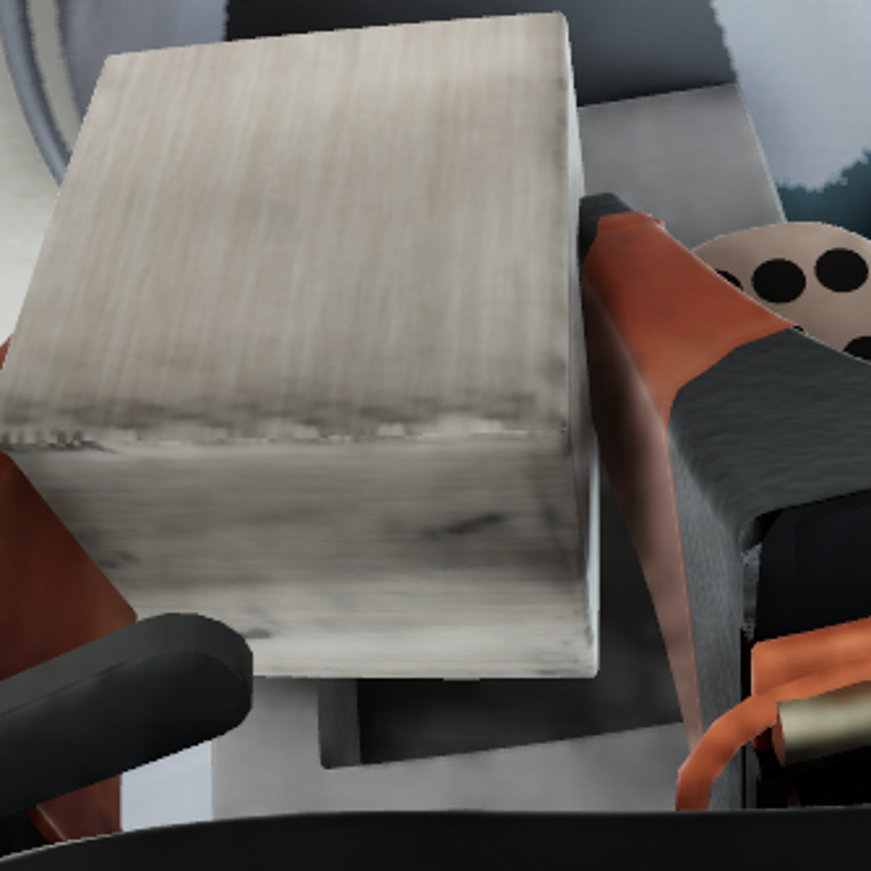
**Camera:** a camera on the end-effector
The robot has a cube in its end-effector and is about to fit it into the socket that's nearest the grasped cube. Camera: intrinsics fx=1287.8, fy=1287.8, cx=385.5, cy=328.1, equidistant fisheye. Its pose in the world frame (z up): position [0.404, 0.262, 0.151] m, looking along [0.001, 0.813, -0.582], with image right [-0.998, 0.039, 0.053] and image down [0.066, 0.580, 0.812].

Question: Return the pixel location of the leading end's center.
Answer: [391, 486]
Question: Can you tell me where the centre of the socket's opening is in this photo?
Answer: [526, 529]
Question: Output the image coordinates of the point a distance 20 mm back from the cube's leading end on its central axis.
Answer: [356, 387]
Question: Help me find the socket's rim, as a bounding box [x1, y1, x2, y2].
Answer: [303, 314, 787, 770]
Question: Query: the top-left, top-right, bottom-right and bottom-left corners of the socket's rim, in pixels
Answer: [303, 377], [699, 314], [787, 703], [320, 770]
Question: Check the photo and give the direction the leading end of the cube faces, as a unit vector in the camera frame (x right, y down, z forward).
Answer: [0.18, 0.61, 0.77]
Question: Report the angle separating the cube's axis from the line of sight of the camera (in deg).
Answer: 33
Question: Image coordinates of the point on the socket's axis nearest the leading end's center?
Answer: [522, 513]
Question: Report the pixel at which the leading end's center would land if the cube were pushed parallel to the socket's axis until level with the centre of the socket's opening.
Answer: [397, 502]
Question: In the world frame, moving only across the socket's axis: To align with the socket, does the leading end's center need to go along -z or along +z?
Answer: +z
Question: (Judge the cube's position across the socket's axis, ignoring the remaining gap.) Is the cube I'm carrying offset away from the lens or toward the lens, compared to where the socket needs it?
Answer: It's offset away from the lens.
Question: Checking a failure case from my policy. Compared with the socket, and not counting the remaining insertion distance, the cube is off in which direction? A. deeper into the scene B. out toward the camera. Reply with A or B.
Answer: A
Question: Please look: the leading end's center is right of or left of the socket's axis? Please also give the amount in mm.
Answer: 13.6 mm left
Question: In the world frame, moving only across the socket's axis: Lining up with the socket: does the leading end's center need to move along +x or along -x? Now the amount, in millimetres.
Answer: 14.7 mm -x
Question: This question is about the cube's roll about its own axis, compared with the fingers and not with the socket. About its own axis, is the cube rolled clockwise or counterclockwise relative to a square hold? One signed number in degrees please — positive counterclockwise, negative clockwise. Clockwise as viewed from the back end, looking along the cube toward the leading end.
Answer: -11
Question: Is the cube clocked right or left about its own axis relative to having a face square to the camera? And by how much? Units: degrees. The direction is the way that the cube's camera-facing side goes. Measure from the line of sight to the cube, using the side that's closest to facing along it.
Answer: 21° left
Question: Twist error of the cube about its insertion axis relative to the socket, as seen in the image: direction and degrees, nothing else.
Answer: clockwise 8°
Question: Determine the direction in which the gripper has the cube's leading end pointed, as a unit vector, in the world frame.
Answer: [-0.14, 0.99, 0.05]
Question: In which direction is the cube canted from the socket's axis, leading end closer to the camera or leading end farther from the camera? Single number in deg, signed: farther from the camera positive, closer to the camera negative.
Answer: -3
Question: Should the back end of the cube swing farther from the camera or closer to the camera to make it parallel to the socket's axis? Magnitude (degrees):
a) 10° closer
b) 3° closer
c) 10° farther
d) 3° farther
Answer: b
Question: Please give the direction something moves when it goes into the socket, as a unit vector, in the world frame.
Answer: [-0.14, 0.99, 0.00]
